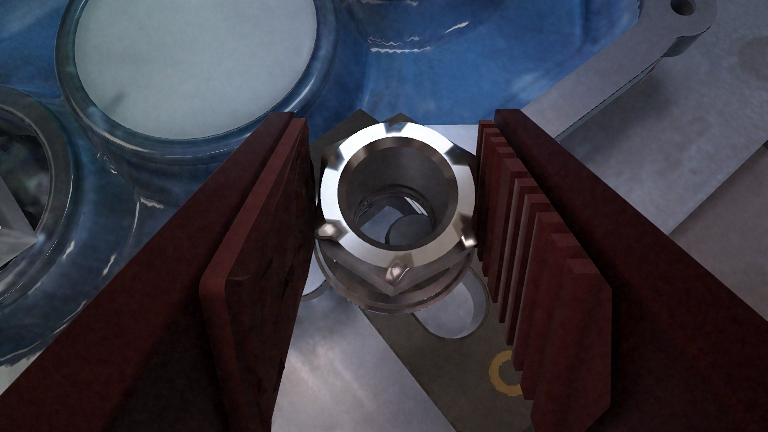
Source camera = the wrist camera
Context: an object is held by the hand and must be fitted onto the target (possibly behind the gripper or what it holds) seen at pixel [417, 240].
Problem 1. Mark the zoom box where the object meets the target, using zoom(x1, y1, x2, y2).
zoom(280, 100, 520, 340)
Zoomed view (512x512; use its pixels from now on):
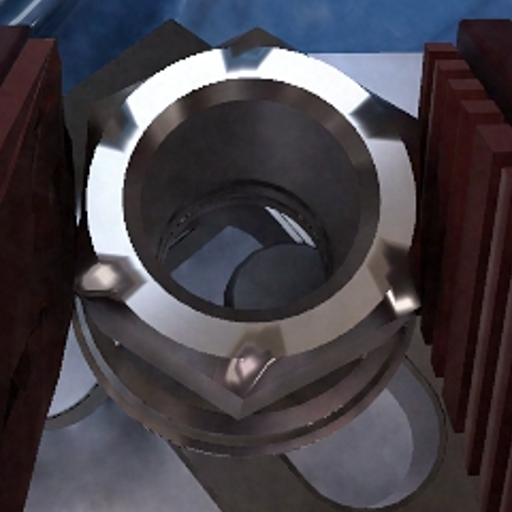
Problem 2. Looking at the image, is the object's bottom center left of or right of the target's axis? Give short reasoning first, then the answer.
Bottom at (242, 281), target at (292, 300)
Gap along the axis ≈ 12.6 mm
Pushed straight on, it lands at (241, 310)
Its miss has a component of 50.8 px left
Scale that way ≈ 9.47 px/mm
Offset = 50.8 / 9.47 = 5.4 mm
Answer: Left
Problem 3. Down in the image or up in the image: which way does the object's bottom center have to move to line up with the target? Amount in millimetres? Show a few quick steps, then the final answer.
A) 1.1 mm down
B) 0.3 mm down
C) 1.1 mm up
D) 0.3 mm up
Bottom at (242, 281), target at (292, 300)
Gap along the axis ≈ 12.6 mm
Pushed straight on, it lands at (241, 310)
Its miss has a component of 10.2 px down in the image
Scale that way ≈ 9.25 px/mm
Offset = 10.2 / 9.25 = 1.1 mm
Answer: C
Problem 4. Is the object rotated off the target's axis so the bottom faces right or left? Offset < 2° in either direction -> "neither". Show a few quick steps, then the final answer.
Bottom at (242, 281)
20 mm back along its center line: (249, 217)
If it were straight, that would be at (245, 213)
The difference has a component of 3.6 px right
At about 13.78 px/mm, that's 3.6 / 13.78 = 0.3 mm
Its top leans asin(0.3 / 20) = 1° that way, so its bottom points left
Answer: neither
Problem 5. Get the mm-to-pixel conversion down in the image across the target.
9.2
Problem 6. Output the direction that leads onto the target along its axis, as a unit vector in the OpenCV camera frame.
[0.01, 0.28, 0.96]
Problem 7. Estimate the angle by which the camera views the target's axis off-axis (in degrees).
14°
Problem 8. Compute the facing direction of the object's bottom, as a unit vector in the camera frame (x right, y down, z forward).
[0.00, 0.27, 0.96]
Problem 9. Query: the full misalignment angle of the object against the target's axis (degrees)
1°
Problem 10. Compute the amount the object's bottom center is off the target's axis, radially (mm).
5.5 mm
